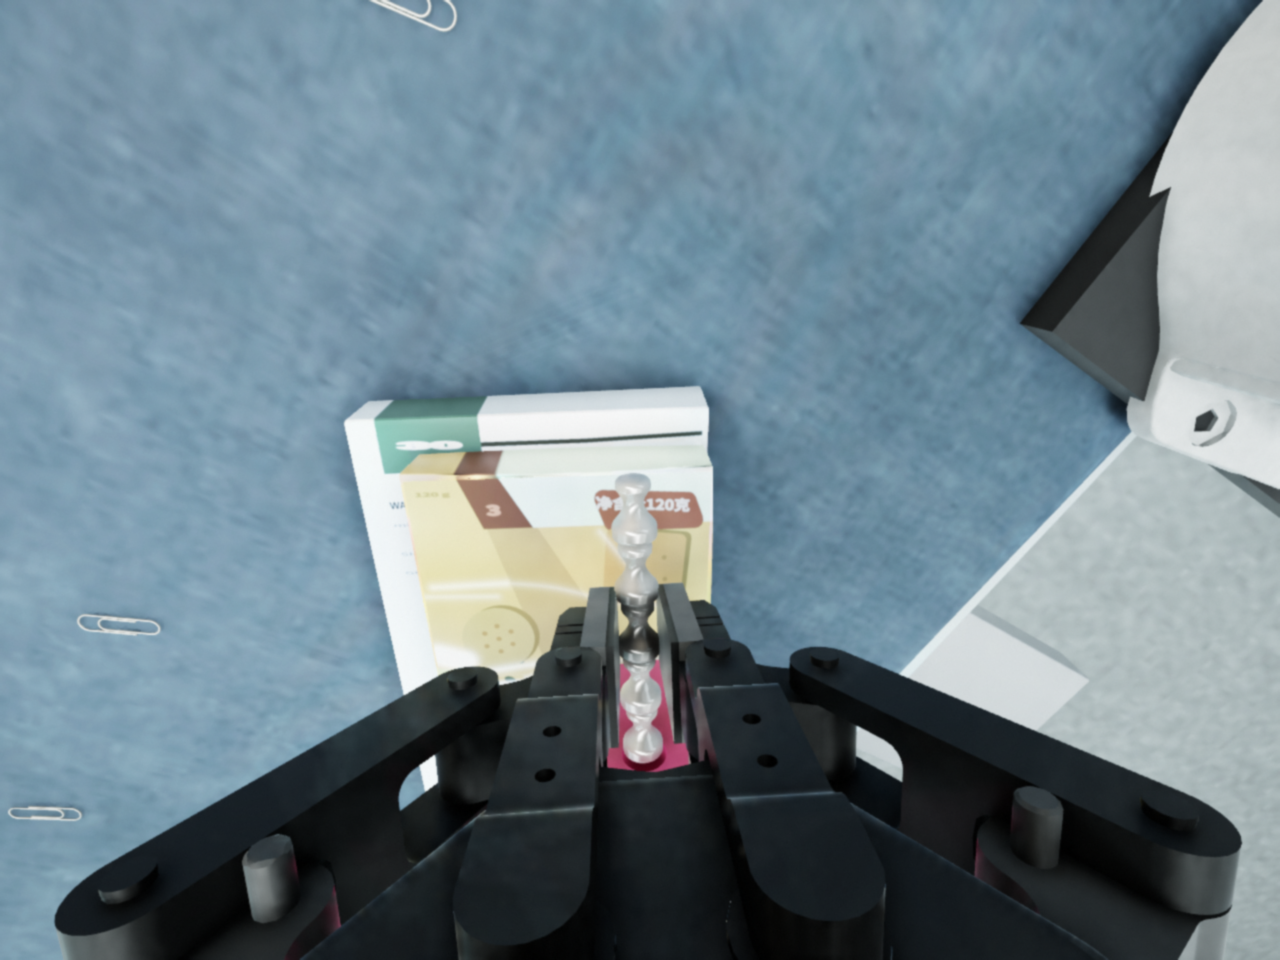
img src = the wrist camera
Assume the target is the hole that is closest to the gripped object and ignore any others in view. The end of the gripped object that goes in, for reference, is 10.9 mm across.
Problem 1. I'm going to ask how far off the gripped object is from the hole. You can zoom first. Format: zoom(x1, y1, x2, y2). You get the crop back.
zoom(530, 610, 730, 810)
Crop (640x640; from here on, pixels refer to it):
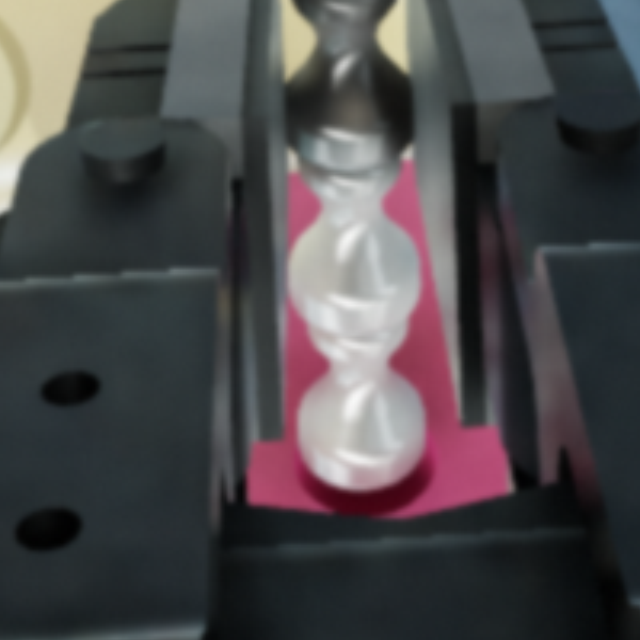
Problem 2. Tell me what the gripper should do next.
Tilt the gripped object's back end 3.8° toward the camera, pivoting on its leading end. Then push it straight in.
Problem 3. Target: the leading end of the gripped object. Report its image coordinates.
(362, 447)
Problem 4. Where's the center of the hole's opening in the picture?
(365, 456)
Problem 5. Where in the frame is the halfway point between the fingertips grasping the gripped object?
(348, 72)
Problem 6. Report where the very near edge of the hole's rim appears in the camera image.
(367, 517)
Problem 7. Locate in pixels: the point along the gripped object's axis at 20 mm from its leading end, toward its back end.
(355, 256)
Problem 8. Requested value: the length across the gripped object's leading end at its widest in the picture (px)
127 px
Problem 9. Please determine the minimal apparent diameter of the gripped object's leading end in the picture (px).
95 px
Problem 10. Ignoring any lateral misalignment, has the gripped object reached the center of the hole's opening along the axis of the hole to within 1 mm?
Yes
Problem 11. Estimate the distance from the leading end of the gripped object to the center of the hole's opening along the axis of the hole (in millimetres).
0.8 mm
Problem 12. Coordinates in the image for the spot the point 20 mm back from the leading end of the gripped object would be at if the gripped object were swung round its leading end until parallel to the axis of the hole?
(356, 267)
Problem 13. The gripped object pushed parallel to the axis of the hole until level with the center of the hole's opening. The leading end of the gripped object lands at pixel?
(362, 454)
